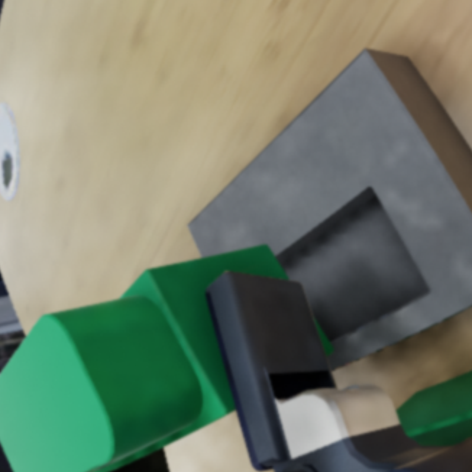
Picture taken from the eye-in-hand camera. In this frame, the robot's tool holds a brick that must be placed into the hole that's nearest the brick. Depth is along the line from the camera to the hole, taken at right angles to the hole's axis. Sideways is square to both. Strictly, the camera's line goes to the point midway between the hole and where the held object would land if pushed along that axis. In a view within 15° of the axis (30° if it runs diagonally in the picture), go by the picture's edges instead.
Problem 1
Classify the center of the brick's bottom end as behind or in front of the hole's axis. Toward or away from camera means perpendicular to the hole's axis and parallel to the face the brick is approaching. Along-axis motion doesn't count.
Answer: behind
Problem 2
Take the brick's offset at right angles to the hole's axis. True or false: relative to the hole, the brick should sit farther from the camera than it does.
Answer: False
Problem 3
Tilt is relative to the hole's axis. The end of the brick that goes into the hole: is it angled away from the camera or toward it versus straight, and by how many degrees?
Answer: Away from the camera, 8°
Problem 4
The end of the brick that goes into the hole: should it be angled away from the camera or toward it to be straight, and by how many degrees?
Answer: Toward the camera, 8°
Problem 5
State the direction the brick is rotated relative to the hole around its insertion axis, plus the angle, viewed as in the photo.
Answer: counterclockwise, 6°
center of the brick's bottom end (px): [225, 351]
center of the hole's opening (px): [321, 288]
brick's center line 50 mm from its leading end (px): [67, 410]
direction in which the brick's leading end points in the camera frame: [0.63, 0.01, 0.78]
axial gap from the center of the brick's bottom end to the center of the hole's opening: 32 mm
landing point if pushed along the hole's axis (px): [300, 317]
